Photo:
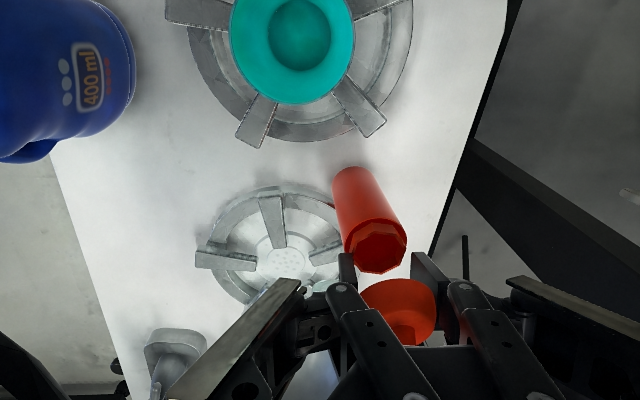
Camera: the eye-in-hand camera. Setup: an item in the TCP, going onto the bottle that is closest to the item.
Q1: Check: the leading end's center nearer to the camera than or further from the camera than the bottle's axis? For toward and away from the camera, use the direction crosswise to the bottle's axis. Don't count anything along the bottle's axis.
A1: further
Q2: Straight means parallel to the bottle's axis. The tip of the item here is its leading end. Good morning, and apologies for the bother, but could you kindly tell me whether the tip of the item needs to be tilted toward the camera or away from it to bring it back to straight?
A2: Away
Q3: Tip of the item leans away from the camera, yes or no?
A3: No
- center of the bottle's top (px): (378, 253)
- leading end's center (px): (392, 304)
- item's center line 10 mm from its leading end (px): (397, 325)
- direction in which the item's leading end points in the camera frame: [-0.01, -0.57, 0.82]
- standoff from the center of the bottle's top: 31.1 mm
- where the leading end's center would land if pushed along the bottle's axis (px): (379, 258)
